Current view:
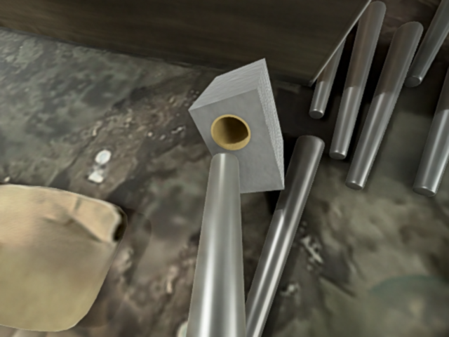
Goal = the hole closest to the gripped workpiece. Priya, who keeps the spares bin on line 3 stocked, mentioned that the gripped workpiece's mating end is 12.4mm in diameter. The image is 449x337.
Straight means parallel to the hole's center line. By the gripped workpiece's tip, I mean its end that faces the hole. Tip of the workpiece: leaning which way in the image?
Left

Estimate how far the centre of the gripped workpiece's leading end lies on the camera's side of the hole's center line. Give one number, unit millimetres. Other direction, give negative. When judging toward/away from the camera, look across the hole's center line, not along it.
-6.2

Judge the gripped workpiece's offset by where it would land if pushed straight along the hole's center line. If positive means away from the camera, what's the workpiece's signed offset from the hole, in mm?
+6.2 mm

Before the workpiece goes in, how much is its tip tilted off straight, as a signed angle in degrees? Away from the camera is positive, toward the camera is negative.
-8°

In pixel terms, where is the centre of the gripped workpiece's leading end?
(224, 160)

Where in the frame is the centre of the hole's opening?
(230, 133)

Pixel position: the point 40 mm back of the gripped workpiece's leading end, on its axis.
(218, 284)

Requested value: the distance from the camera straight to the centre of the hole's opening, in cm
7.3 cm

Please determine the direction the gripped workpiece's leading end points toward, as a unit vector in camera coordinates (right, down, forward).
[0.04, -0.80, 0.60]

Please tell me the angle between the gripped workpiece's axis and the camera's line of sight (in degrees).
51°

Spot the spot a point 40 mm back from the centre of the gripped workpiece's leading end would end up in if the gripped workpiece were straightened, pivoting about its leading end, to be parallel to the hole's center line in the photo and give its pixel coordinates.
(185, 273)

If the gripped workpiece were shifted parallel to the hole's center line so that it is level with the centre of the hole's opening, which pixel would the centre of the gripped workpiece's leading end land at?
(229, 146)
